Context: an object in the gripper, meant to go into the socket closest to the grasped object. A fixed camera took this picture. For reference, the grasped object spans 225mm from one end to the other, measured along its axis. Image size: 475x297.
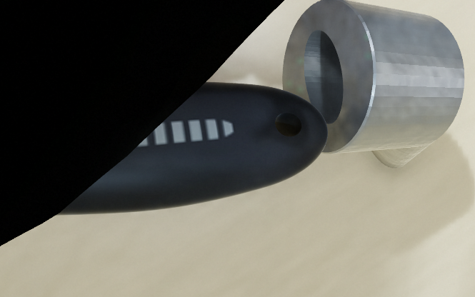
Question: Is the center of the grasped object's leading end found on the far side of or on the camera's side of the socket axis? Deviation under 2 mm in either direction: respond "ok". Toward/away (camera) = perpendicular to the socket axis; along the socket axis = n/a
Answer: Camera's side

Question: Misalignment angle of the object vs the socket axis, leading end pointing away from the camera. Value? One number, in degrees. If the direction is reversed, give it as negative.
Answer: -9

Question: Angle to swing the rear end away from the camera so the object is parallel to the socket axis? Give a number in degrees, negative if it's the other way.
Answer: -9

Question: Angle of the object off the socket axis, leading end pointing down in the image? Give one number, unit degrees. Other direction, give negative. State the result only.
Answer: -4

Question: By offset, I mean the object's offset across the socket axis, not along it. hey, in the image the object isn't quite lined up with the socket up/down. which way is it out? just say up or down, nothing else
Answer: down
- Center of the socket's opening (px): [322, 76]
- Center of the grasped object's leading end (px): [326, 128]
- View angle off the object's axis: 63°
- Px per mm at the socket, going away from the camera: 2.0
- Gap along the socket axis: 3 mm
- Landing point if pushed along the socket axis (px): [333, 127]
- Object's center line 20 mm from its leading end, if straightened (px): [262, 130]
